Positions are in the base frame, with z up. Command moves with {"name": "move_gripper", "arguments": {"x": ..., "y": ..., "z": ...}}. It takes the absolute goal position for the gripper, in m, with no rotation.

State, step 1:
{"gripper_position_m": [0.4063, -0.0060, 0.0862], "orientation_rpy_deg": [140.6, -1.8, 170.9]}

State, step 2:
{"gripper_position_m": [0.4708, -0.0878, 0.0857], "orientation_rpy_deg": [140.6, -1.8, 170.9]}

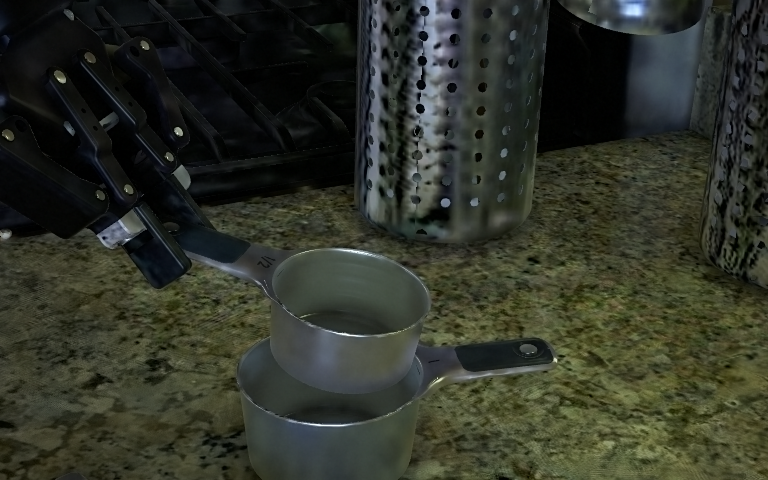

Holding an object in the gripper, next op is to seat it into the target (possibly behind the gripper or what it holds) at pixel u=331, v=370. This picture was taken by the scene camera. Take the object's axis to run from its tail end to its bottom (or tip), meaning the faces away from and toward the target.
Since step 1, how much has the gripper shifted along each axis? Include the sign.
[0.0645, -0.0818, -0.0005]
